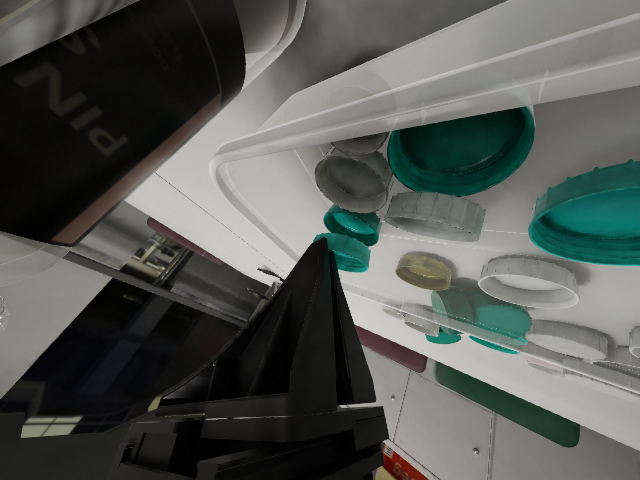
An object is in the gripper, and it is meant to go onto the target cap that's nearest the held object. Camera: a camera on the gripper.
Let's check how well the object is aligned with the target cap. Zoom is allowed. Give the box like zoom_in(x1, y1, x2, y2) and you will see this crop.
zoom_in(280, 180, 400, 300)
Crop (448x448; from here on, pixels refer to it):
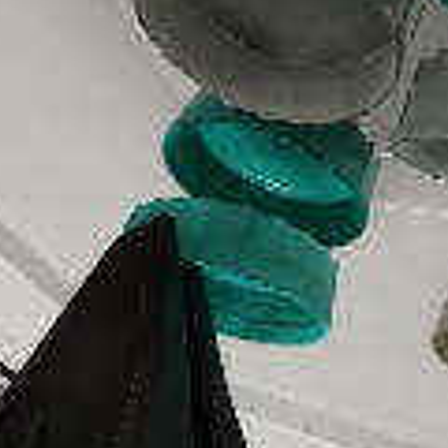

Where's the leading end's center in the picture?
[232, 244]

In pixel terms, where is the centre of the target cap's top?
[259, 189]

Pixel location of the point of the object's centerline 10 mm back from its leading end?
[218, 294]

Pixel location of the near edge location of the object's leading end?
[252, 204]

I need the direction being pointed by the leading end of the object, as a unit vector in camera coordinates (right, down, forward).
[0.29, -0.89, 0.35]

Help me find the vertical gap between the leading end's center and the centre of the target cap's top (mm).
13 mm

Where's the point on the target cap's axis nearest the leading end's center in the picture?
[233, 244]

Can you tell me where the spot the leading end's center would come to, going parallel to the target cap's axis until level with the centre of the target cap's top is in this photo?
[258, 189]

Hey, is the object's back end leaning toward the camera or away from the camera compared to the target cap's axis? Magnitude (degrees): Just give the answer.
Away, 2.1 deg

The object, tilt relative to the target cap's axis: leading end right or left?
Left

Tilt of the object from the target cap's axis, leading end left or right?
Left
